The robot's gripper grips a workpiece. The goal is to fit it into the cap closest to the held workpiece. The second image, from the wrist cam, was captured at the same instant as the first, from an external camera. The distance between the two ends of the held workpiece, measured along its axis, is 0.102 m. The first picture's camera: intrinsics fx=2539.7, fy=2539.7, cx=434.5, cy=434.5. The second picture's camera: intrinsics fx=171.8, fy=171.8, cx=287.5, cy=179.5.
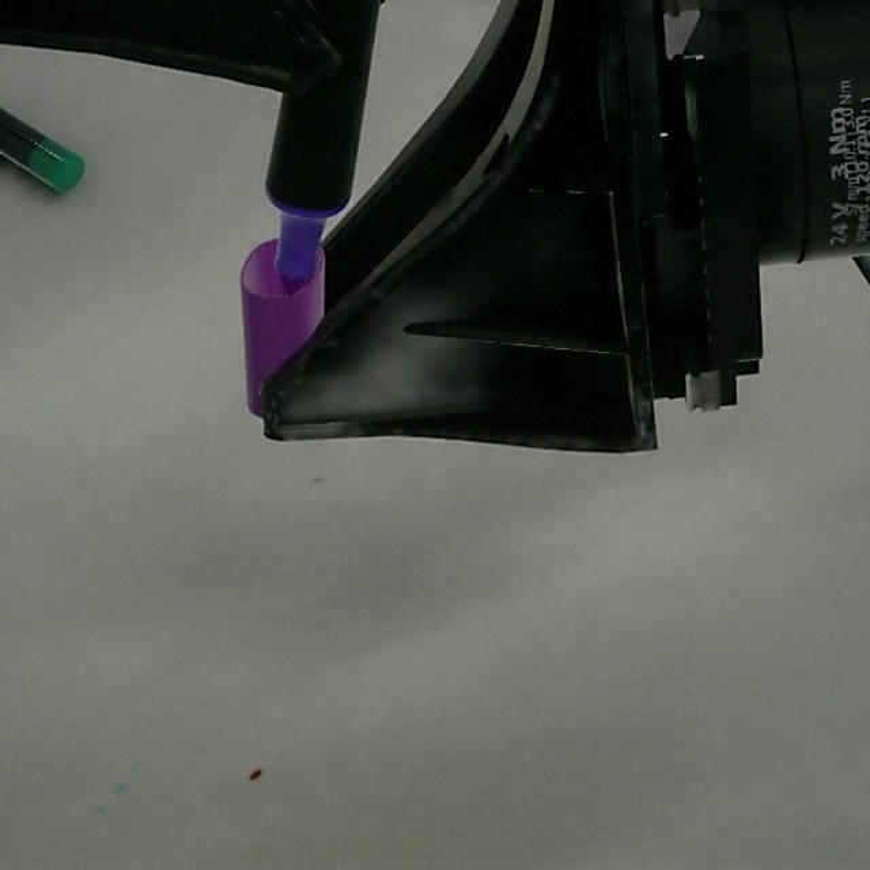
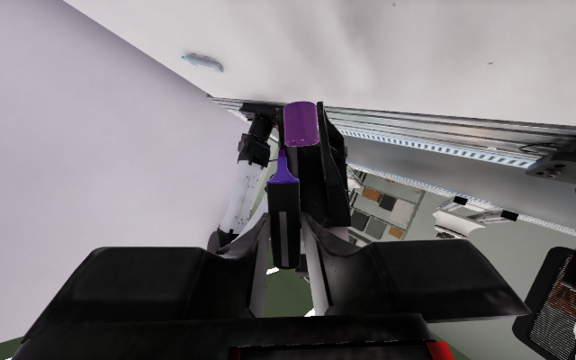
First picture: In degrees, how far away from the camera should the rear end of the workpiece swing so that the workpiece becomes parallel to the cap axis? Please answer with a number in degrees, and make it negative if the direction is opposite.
3
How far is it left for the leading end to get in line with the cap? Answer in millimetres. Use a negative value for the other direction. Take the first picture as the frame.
1.4
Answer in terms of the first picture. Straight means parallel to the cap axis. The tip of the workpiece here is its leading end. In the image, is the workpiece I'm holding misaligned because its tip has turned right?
No
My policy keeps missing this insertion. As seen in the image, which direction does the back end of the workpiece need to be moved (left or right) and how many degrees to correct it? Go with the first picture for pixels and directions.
Left, 10 degrees
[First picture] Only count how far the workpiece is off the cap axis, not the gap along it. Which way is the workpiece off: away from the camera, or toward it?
toward
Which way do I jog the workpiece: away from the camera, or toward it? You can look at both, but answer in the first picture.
away
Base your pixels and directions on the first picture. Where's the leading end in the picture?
(289, 296)
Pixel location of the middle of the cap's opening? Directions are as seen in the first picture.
(282, 266)
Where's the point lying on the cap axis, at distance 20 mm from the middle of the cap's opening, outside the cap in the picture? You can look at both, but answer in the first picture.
(279, 179)
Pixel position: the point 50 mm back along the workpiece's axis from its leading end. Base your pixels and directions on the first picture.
(328, 73)
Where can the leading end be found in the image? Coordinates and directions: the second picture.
(281, 149)
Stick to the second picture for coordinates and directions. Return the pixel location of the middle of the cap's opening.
(301, 143)
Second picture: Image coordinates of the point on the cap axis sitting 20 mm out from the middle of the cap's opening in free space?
(303, 168)
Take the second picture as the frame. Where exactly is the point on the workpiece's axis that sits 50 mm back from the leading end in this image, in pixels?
(284, 208)
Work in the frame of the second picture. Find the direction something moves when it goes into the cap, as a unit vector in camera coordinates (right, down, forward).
[-0.05, -0.99, 0.09]
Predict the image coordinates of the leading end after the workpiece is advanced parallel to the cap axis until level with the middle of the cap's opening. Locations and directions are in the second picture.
(281, 146)
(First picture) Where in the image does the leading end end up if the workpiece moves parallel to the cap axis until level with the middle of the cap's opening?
(290, 306)
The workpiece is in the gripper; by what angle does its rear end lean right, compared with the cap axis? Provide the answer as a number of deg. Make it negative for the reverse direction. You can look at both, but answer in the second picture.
-1
